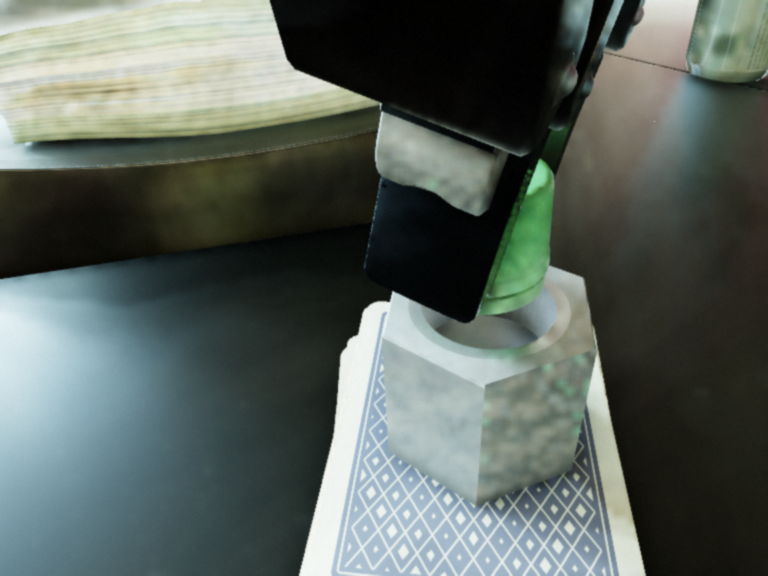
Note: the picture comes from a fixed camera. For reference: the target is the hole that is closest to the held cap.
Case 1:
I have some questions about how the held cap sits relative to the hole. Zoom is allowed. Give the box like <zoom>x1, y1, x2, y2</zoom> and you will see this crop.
<zoom>320, 140, 630, 450</zoom>
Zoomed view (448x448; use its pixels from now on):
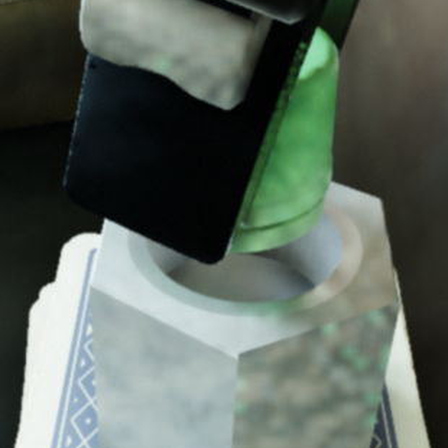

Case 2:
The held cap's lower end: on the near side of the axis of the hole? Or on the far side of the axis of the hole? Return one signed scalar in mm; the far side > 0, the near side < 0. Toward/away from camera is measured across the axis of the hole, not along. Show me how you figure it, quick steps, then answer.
Lower end at (230, 197), hole at (242, 237)
Gap along the axis ≈ 5.6 mm
Pushed straight in, it lands at (228, 230)
Its miss has a component of 6.7 px to the far side
Scale that way ≈ 4.4 px/mm
Offset = 6.7 / 4.4 = 1.5 mm
=> 1.5

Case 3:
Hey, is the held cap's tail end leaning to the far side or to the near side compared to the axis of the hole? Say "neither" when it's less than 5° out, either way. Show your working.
If it were straight, the held cap would be seen about 55° from end-on
It's seen about 55° from end-on
Its tail end leans 55 - 55 = 0°
=> neither

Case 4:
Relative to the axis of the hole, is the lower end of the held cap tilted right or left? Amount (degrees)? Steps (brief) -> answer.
Lower end at (230, 197)
10 mm back along its center line: (231, 134)
If it were straight, that would be at (233, 134)
The difference has a component of 2.4 px left
At about 7.81 px/mm, that's 2.4 / 7.81 = 0.3 mm
Its tail end leans asin(0.3 / 10) = 2° that way, so its lower end points right
=> 2° right

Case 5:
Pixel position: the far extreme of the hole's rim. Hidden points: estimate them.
(245, 183)

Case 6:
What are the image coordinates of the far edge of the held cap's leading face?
(234, 149)

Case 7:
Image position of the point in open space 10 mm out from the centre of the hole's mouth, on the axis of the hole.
(247, 177)

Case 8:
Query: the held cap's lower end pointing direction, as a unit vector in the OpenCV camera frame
[0.07, 0.81, 0.58]

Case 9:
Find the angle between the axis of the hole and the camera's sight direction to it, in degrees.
52

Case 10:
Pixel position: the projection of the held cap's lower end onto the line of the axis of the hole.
(245, 205)

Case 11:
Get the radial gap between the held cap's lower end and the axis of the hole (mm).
2.6
